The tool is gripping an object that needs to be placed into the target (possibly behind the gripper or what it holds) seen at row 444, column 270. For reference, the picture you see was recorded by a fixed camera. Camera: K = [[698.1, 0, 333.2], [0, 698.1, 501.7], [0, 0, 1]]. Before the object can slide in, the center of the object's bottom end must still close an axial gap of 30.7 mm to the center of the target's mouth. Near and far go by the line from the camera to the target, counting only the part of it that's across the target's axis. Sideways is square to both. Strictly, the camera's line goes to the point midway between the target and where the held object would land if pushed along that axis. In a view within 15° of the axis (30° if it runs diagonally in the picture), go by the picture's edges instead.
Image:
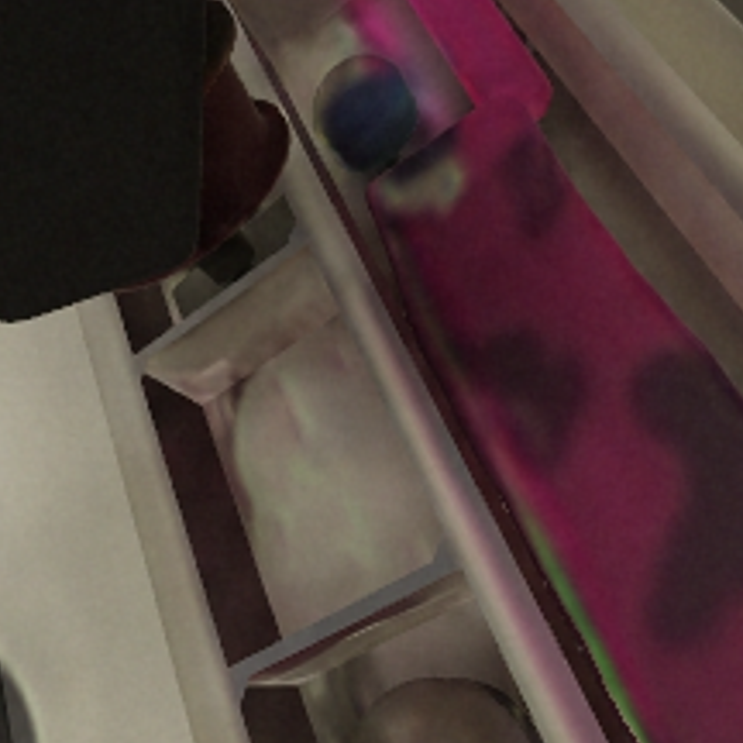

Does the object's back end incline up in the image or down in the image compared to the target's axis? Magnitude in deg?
up, 12.6°
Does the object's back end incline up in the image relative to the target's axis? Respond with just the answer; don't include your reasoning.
yes
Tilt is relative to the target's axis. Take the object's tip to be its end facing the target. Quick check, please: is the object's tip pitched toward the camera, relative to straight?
Yes
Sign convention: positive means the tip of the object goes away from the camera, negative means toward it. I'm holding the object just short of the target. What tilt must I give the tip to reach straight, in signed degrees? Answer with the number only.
10.8
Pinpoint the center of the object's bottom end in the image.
(175, 195)
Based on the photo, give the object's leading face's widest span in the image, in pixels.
262 px
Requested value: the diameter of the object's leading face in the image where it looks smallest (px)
119 px
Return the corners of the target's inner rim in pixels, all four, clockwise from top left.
(135, 367), (308, 243), (454, 551), (227, 669)
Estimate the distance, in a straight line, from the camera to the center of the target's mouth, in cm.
8.4 cm
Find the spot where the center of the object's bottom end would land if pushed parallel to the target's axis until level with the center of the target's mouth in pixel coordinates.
(342, 355)
